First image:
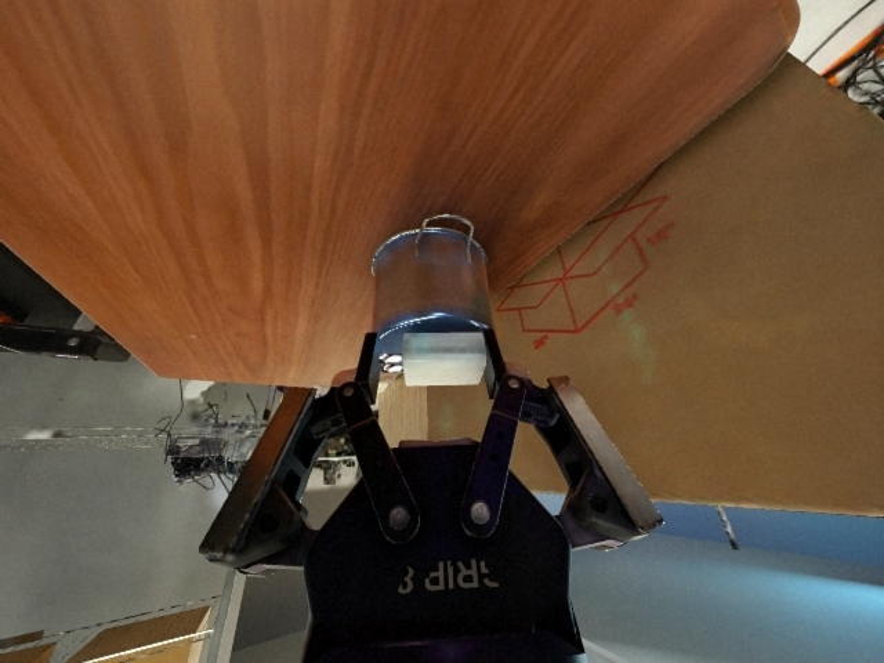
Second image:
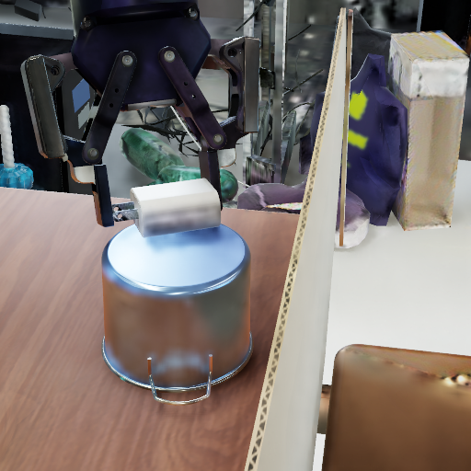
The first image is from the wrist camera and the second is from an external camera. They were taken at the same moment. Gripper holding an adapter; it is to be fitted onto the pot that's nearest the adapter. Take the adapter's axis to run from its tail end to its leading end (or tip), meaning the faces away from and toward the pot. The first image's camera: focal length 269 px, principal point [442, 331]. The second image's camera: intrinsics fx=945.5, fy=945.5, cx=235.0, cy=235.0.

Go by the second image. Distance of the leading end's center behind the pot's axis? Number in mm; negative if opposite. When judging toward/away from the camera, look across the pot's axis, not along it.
+19.4

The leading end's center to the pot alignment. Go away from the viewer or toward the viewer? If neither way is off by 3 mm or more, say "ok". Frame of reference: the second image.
Toward

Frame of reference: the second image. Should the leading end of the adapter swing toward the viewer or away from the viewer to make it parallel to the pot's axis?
Away

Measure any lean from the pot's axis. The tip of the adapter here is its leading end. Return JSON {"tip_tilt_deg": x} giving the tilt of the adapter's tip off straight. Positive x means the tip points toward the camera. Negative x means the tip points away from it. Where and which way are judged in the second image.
{"tip_tilt_deg": 7}

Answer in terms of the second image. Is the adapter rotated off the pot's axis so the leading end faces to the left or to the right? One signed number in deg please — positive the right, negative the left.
+3

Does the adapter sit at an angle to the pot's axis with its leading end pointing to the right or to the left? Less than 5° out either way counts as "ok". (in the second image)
ok
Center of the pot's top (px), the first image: [435, 348]
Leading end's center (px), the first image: [442, 344]
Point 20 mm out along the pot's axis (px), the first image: [436, 374]
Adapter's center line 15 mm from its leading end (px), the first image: [443, 364]
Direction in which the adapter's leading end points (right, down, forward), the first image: [-0.04, -0.83, 0.55]
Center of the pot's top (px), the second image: [177, 248]
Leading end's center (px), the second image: [176, 225]
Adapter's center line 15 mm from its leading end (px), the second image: [174, 202]
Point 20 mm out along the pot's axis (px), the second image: [177, 219]
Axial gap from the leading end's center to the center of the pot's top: 5.5 mm
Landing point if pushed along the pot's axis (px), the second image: [176, 232]
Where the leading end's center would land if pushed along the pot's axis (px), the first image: [441, 336]
